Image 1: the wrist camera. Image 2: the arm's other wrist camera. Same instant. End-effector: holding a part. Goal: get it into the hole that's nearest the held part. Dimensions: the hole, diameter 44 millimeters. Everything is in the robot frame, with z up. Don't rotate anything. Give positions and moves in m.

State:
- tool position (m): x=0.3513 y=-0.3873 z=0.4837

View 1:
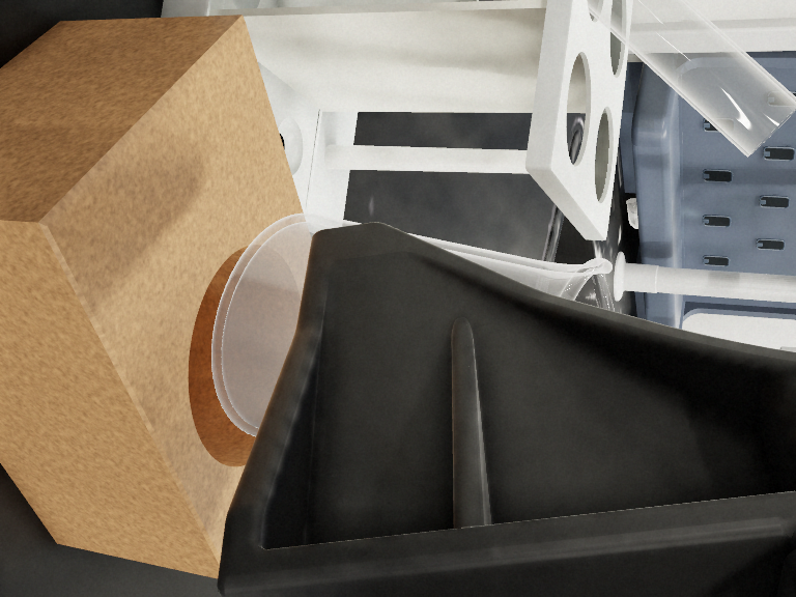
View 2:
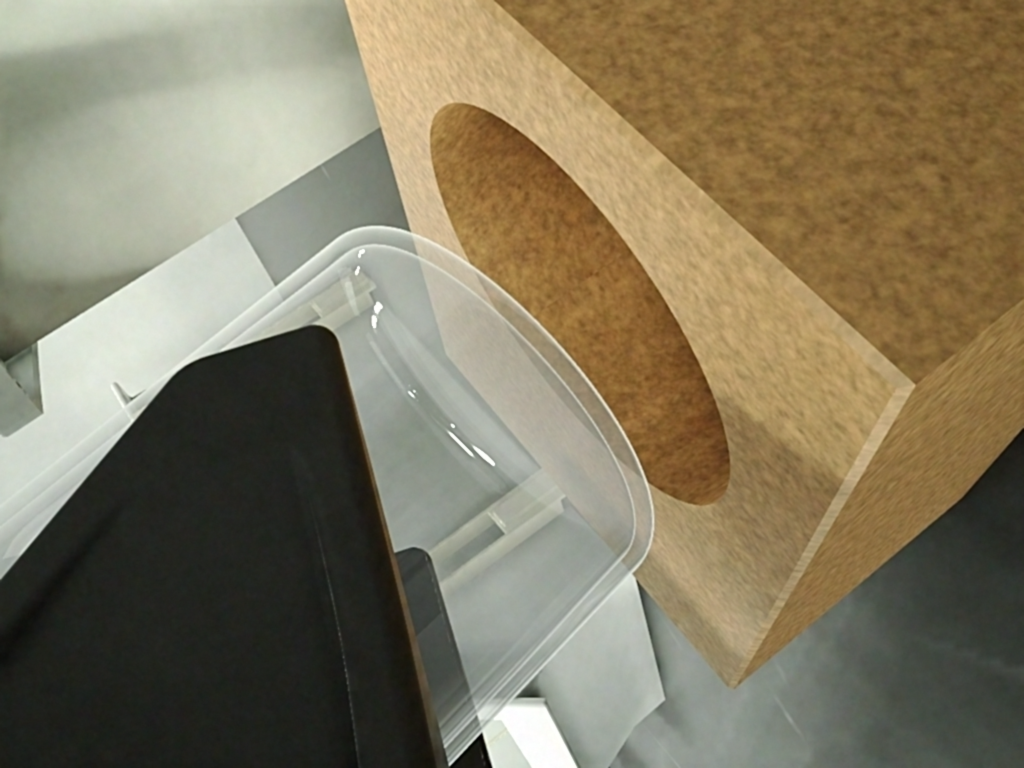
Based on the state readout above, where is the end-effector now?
x=0.3513 y=-0.3873 z=0.4837

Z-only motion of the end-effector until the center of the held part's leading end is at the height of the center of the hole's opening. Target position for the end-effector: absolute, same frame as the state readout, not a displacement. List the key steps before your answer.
Now at x=0.3513 y=-0.3873 z=0.4837
Move by x=0.0000 y=0.0000 z=-0.0071
x: 0.3513 + 0.0000 = 0.3513
y: -0.3873 + 0.0000 = -0.3873
z: 0.4837 - 0.0071 = 0.4766
So: x=0.3513 y=-0.3873 z=0.4766
